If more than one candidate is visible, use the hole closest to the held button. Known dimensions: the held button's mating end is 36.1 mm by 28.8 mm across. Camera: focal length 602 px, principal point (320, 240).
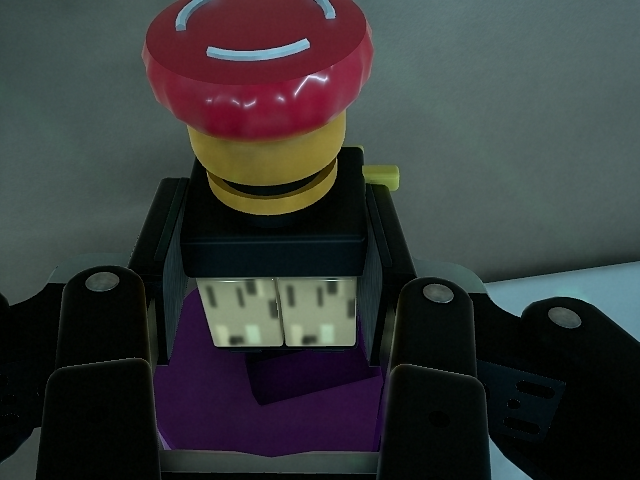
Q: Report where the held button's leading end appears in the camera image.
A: (289, 317)
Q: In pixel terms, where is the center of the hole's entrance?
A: (310, 347)
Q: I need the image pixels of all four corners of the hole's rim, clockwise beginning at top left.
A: (236, 324), (356, 297), (392, 372), (255, 407)
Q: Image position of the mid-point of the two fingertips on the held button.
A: (274, 216)
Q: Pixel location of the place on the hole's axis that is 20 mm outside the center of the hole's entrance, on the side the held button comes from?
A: (306, 296)
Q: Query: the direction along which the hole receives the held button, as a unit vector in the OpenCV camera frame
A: [0.04, 0.78, 0.63]
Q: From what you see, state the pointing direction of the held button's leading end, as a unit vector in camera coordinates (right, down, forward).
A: [0.03, 0.69, 0.72]
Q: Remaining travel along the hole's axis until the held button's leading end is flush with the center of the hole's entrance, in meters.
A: 0.0129 m
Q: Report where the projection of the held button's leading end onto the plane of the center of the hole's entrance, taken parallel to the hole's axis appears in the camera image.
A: (292, 349)
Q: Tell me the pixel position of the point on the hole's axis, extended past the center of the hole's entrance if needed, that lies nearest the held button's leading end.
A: (308, 315)
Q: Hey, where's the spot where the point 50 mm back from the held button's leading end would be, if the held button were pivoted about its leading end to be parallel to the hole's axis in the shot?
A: (272, 155)
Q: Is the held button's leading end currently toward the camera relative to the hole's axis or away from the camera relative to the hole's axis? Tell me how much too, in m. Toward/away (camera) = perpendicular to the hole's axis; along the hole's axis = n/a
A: toward, 0.0001 m
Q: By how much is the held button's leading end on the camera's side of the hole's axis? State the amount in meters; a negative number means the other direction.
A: 0.0001
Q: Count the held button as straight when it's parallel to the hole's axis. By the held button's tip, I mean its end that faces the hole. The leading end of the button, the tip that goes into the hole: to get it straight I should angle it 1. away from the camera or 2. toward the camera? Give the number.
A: 2
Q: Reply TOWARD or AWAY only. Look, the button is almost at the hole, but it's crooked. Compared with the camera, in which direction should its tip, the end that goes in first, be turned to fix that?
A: TOWARD
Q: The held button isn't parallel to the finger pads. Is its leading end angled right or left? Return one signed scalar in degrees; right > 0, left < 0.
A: 7.0
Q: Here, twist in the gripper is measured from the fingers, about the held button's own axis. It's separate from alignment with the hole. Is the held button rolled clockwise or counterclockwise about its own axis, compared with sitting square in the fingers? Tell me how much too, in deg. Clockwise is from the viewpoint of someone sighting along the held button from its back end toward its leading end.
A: clockwise, 2.6°
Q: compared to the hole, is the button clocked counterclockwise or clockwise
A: clockwise
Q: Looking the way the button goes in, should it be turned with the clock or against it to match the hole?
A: Against it
